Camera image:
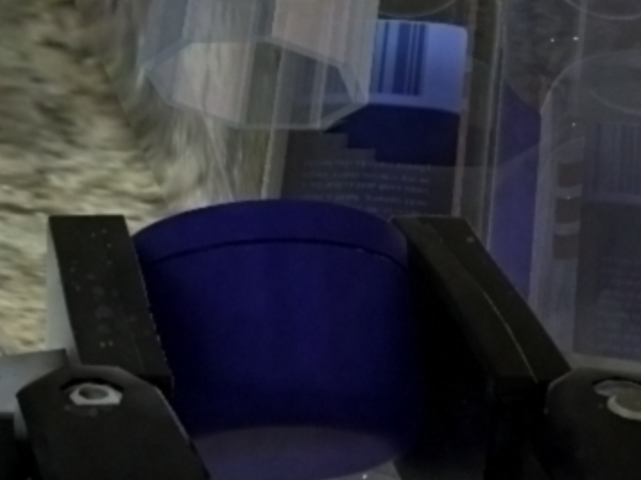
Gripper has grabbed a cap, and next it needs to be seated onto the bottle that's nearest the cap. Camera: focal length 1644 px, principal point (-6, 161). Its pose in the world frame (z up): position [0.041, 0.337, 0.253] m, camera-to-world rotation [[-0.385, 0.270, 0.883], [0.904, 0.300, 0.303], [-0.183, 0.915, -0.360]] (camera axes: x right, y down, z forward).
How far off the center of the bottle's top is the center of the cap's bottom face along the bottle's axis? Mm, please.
19.1 mm
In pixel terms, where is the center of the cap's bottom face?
(258, 256)
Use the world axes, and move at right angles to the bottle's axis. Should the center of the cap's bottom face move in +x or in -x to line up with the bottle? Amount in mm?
+x, 2.0 mm
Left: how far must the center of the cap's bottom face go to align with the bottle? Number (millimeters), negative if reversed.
2.8
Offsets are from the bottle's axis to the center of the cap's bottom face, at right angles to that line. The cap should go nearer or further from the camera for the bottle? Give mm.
Further, 0.8 mm.
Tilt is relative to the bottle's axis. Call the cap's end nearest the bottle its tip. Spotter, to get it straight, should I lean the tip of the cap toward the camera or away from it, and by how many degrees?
Toward the camera, 2°
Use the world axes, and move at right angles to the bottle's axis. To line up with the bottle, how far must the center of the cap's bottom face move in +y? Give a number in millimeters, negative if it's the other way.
-2.1
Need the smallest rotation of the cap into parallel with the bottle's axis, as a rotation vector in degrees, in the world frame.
[9, 7, 0]
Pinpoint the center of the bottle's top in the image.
(253, 85)
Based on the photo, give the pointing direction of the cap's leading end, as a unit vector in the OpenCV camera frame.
[-0.01, -0.91, 0.42]
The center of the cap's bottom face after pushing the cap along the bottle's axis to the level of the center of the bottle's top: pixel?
(280, 85)
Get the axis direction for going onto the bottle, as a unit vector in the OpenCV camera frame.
[0.18, -0.91, 0.36]
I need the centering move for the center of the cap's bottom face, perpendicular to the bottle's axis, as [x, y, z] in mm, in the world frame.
[2.0, -2.1, 0.0]
